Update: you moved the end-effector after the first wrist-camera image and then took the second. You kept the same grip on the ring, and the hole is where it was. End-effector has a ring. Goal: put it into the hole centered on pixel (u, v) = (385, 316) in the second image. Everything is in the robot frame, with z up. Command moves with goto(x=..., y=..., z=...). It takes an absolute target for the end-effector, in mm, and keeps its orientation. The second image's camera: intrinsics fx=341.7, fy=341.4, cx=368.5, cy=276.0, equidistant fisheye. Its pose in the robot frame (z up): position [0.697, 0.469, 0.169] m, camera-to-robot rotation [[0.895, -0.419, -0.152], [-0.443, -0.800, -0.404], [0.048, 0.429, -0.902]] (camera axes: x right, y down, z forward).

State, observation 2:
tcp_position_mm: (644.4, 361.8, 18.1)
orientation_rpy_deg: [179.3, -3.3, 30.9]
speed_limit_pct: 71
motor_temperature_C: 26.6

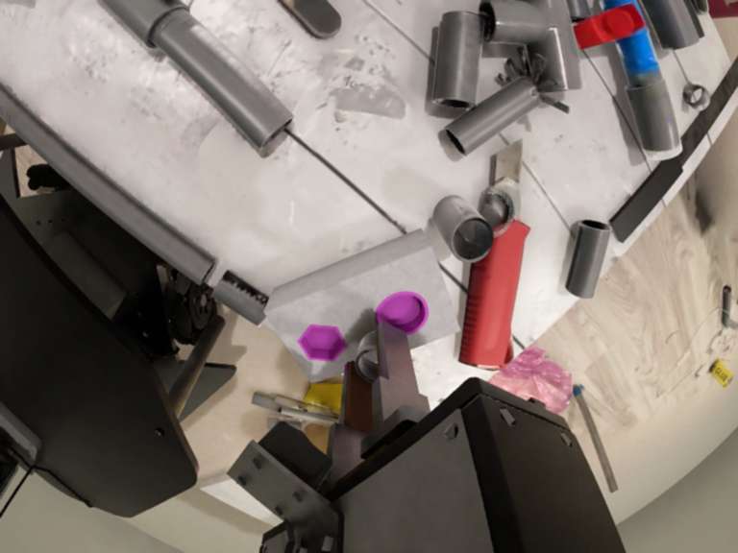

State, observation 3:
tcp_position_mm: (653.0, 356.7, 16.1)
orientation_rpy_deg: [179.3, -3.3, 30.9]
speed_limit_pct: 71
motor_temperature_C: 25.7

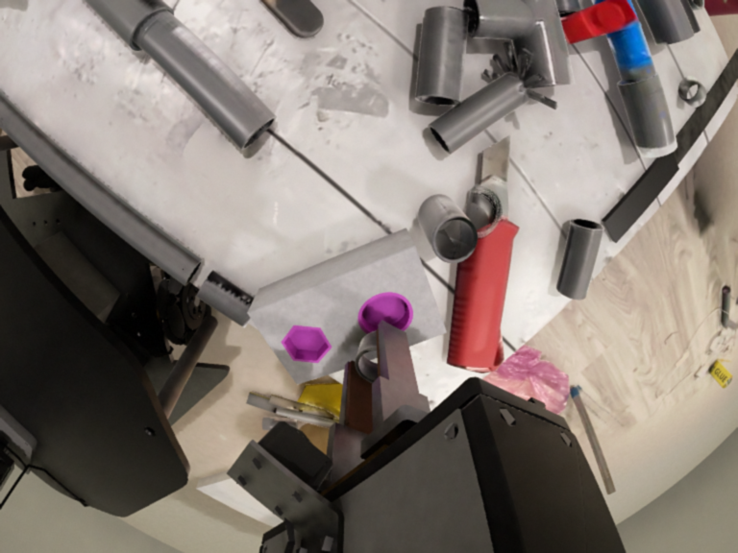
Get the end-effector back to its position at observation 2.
goto(x=644.4, y=361.8, z=18.1)
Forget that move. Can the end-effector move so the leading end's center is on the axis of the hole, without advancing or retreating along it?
goto(x=662.2, y=368.4, z=16.1)
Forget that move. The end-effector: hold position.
goto(x=653.0, y=356.7, z=16.1)
